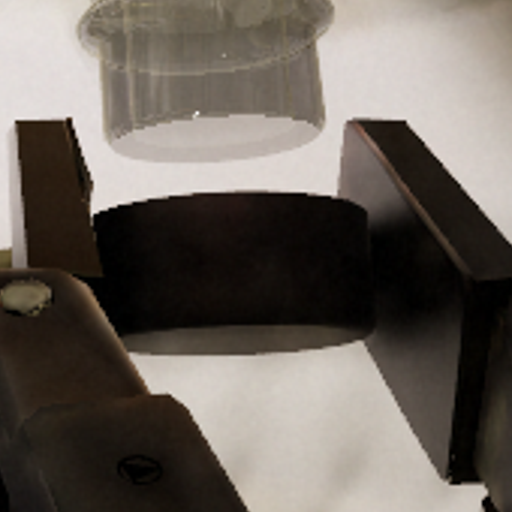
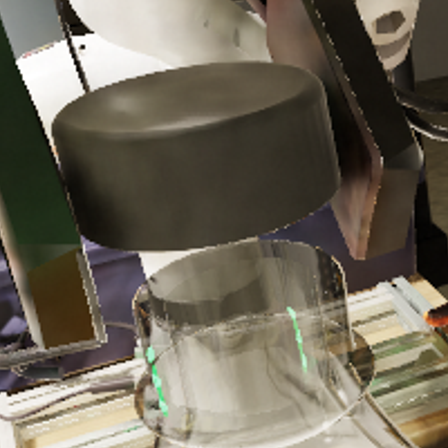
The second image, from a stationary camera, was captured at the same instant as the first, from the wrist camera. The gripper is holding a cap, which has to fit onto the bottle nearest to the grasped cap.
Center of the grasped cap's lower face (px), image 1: [222, 219]
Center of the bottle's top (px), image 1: [213, 142]
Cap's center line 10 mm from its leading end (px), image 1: [229, 315]
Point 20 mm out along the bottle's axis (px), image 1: [228, 326]
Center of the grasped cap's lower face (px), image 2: [212, 199]
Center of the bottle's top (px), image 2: [236, 278]
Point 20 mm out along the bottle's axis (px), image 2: [201, 117]
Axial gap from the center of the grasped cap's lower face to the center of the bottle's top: 9.2 mm
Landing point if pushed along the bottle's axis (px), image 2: [228, 269]
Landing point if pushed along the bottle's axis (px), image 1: [216, 135]
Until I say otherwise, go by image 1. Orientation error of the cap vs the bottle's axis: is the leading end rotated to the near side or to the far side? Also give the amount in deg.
1° to the far side
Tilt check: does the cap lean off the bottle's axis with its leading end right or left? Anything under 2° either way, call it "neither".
neither
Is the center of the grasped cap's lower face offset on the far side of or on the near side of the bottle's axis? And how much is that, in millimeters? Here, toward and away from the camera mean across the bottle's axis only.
3.1 mm to the near side
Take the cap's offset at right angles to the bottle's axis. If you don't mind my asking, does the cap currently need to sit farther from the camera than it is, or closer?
farther
